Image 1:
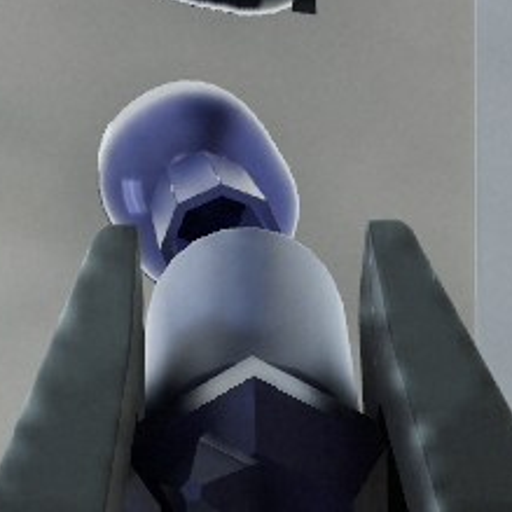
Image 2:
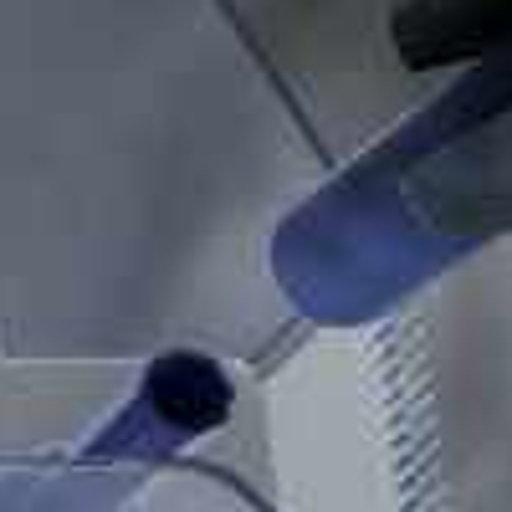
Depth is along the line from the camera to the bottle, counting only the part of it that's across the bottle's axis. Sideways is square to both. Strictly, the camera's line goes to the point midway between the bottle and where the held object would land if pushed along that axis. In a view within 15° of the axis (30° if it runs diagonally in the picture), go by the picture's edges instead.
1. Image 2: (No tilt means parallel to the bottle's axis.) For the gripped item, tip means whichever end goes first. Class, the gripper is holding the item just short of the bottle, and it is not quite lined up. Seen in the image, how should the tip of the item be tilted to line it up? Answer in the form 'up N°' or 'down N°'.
down 6°
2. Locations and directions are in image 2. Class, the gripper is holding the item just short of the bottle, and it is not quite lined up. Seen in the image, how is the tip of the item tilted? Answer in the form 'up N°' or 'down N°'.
up 6°
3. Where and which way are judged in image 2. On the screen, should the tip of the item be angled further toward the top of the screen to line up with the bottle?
No
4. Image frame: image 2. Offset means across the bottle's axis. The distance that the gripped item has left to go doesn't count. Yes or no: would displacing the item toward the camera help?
Yes
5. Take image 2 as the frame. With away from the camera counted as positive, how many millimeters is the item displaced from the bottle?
1.3 mm
